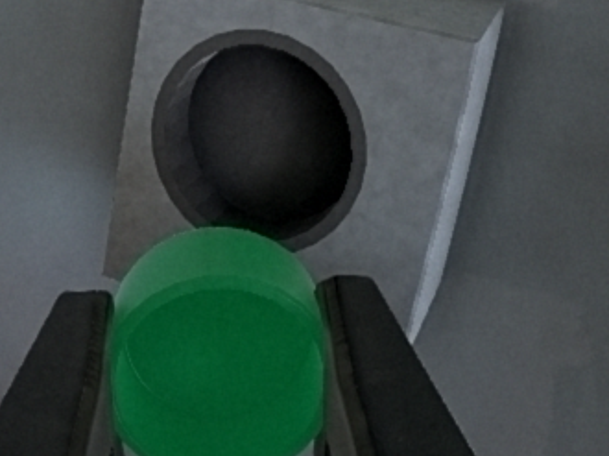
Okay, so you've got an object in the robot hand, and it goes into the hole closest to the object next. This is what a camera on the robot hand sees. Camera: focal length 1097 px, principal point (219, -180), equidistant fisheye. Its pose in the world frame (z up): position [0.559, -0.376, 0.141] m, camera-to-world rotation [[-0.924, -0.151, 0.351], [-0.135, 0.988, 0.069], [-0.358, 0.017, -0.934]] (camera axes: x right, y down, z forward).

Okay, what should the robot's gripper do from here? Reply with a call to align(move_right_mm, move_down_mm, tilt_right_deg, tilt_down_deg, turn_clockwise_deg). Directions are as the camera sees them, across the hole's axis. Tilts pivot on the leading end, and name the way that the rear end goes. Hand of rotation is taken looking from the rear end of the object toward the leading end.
align(-4.2, -11.5, -22, 1, 0)
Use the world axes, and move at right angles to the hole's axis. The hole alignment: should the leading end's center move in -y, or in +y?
-y
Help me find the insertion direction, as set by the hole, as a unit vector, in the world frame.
[0.00, 0.00, -1.00]
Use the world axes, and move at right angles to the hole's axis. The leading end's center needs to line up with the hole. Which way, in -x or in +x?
+x
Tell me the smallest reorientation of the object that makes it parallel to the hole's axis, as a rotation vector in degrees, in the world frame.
[-4, 22, 0]
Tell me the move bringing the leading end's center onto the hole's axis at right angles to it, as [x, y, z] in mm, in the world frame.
[5.8, -10.8, 0.0]
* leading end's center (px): (216, 327)
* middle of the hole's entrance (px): (255, 145)
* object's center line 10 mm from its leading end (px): (218, 375)
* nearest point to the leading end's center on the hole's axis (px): (175, 214)
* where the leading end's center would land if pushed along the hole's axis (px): (289, 242)
